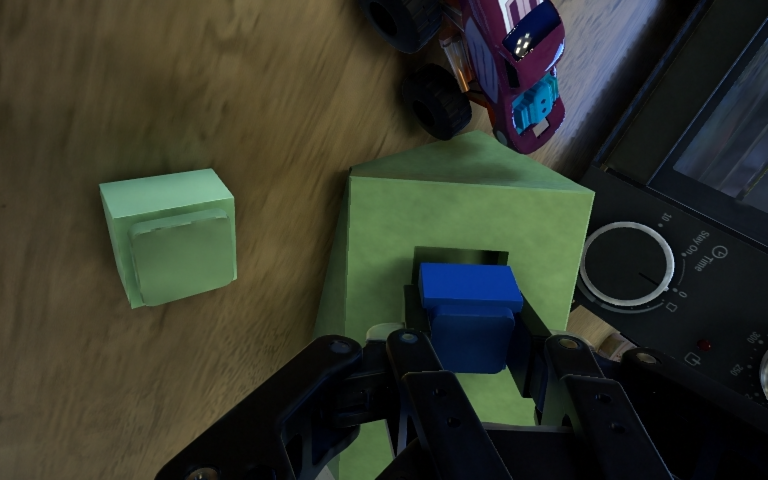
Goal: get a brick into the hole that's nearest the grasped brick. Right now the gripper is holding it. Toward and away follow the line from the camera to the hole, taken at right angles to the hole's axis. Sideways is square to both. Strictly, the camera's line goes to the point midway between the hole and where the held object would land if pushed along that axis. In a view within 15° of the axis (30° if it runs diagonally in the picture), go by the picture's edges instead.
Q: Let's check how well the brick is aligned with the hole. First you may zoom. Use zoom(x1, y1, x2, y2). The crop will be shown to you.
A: zoom(380, 210, 560, 390)
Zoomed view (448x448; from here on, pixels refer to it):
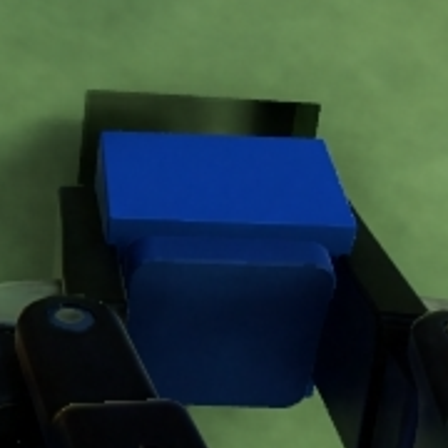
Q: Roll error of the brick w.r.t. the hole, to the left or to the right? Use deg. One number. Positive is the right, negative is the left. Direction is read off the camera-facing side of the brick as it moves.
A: -1.4
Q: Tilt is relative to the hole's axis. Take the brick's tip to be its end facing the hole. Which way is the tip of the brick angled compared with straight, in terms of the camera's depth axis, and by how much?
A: Toward the camera, 13.4°
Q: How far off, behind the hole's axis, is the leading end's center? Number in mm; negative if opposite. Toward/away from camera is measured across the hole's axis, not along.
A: 0
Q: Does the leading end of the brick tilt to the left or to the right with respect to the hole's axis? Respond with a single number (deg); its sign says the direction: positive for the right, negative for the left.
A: 5.5
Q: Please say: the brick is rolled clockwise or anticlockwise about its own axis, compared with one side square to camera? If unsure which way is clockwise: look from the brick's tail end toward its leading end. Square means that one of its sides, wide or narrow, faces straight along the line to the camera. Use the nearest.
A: Clockwise
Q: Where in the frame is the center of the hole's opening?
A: (190, 204)
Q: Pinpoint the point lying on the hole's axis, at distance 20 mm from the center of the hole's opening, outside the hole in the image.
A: (212, 265)
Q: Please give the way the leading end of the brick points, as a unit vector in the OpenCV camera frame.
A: [0.01, -0.54, 0.84]
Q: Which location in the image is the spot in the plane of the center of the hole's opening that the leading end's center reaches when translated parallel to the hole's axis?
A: (191, 203)
